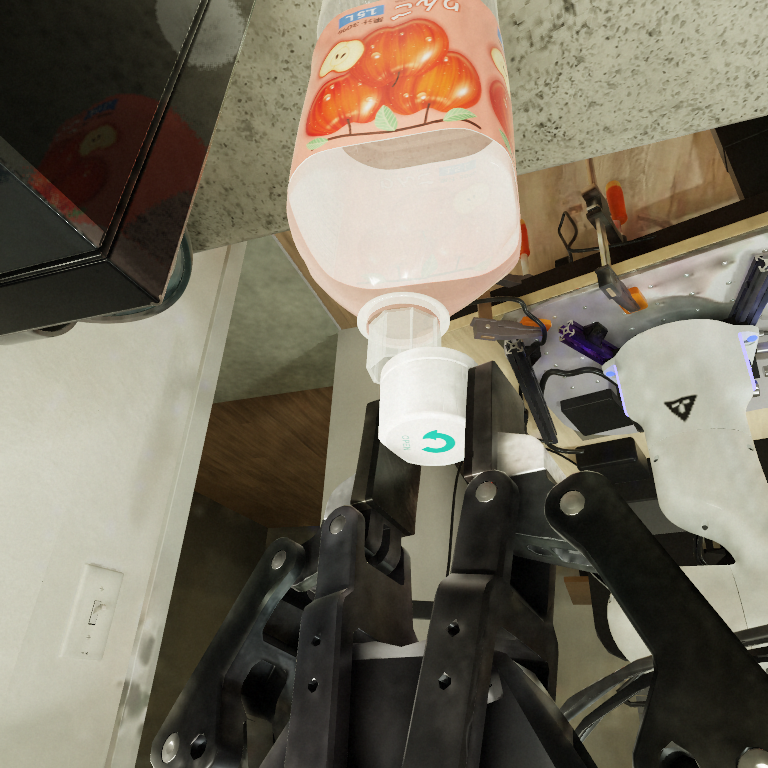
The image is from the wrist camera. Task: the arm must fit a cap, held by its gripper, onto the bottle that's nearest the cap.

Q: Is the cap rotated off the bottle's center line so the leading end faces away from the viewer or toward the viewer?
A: away

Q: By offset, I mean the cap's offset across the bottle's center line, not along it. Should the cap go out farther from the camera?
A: Yes

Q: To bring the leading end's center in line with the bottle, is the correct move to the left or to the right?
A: left

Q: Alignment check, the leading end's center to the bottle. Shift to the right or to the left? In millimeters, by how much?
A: left, 8.4 mm
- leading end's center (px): [430, 377]
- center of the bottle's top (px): [404, 372]
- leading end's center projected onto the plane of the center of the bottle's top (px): [430, 355]
